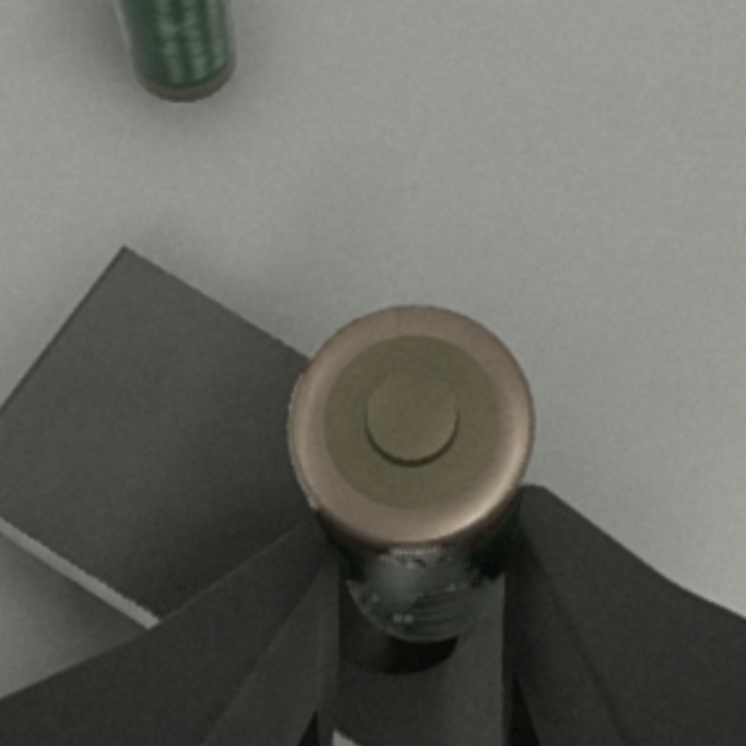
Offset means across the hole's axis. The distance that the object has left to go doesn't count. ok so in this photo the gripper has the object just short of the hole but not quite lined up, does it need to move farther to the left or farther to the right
farther to the left
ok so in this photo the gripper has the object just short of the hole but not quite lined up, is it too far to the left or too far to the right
too far to the right
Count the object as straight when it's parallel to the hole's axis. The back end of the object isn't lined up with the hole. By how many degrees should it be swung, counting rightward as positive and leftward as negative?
+5°
